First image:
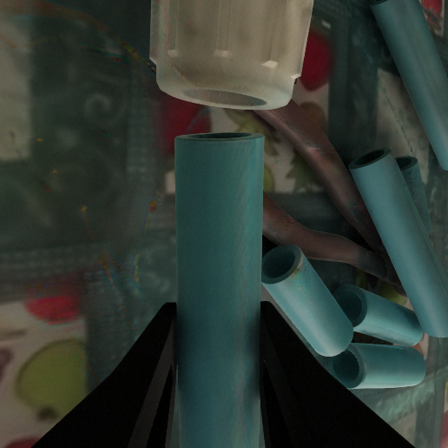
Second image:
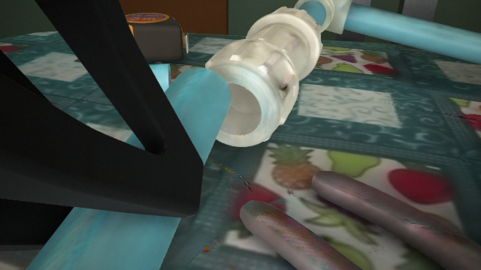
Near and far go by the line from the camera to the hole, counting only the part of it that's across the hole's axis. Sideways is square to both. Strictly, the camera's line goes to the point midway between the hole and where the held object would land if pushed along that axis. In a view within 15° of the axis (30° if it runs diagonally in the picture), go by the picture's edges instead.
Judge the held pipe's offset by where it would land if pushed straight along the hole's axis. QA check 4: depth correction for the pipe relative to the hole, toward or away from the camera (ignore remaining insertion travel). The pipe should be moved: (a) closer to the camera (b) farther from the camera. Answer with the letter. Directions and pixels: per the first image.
b
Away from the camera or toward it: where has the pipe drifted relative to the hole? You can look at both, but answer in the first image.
Toward it
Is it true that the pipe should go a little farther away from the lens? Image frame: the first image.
Yes
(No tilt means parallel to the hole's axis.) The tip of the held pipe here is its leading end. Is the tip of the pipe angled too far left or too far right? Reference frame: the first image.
Too far left
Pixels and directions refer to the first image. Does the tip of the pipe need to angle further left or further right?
Further right
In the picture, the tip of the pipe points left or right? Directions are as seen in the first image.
left
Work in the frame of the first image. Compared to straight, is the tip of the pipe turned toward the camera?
Yes
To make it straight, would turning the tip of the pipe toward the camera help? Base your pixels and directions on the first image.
No
